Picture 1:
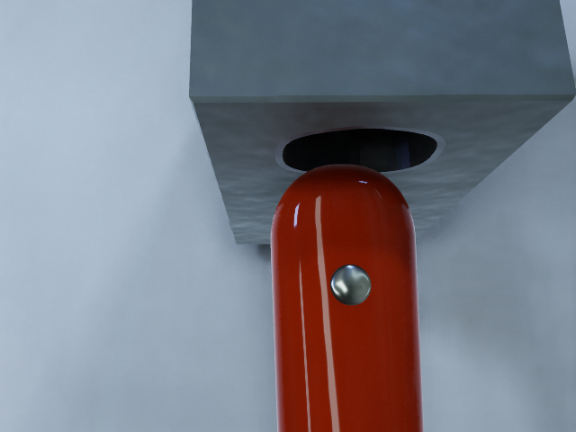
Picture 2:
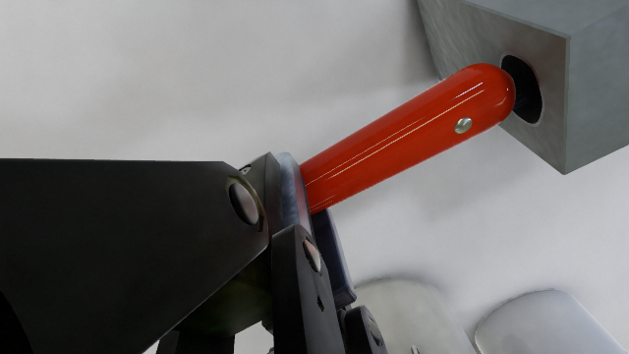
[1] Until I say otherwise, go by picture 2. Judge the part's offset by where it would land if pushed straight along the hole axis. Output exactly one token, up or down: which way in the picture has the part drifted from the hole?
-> up
